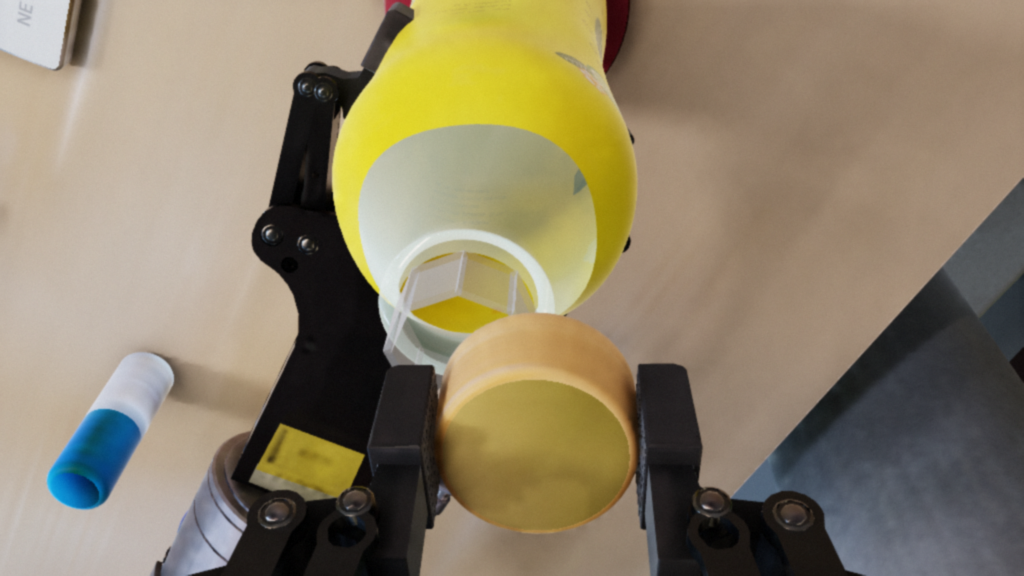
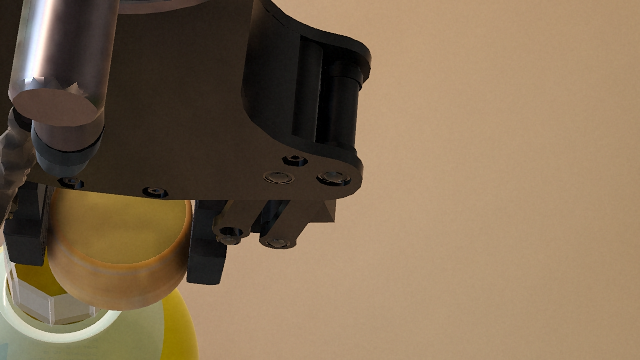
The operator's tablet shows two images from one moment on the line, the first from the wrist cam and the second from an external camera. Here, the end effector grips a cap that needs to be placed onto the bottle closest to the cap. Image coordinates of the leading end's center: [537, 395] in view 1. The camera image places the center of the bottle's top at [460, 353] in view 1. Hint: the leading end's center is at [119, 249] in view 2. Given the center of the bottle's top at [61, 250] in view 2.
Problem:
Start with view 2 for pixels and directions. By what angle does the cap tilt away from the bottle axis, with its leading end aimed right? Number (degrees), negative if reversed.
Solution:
-1
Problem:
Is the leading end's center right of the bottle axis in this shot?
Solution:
yes
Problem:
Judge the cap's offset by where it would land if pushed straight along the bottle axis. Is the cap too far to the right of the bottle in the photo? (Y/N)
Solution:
Y
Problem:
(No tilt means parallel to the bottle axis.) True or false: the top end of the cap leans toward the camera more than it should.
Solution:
False
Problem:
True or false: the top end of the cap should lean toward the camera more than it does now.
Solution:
True
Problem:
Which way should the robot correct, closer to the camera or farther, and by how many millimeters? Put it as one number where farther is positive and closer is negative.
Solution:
+4.1 mm
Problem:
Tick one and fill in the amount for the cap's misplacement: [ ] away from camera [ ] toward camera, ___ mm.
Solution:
Toward camera, 4.1 mm
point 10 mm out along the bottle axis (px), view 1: [454, 390]
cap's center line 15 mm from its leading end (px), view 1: [535, 453]
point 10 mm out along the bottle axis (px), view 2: [60, 229]
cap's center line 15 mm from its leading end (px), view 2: [121, 212]
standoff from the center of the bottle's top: 8.3 mm
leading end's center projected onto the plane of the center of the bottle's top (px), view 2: [118, 267]
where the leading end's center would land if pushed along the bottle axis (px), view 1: [538, 365]
